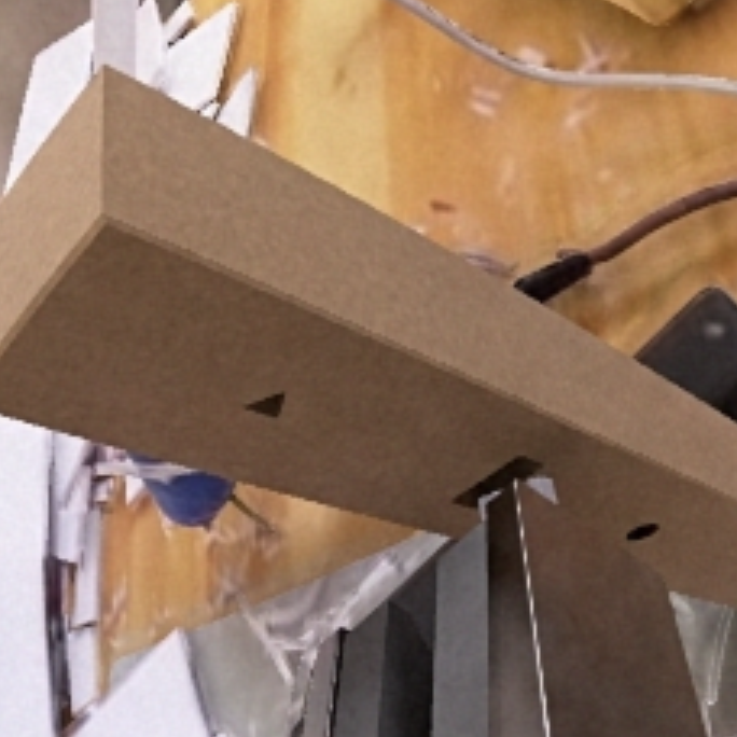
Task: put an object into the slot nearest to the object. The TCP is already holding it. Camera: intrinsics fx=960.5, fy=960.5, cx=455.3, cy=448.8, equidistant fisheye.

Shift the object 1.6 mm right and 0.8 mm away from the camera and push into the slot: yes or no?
No. That move goes the wrong way. Tilt the object's tail end 5° right and 15° towards the camera, pivoting on its leading end. Shift the object 1.6 mm left and 0.8 mm away from the camera. Then guide it straight in.
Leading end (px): (514, 488)
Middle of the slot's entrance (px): (497, 483)
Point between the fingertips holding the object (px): (486, 635)
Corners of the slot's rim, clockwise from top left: (449, 501), (520, 455), (546, 465), (476, 509)
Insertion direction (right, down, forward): [-0.24, -0.84, 0.49]
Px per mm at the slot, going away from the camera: 4.0
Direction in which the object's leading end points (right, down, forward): [-0.20, -0.95, 0.25]
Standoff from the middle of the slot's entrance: 1.5 mm
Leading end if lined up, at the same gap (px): (501, 495)
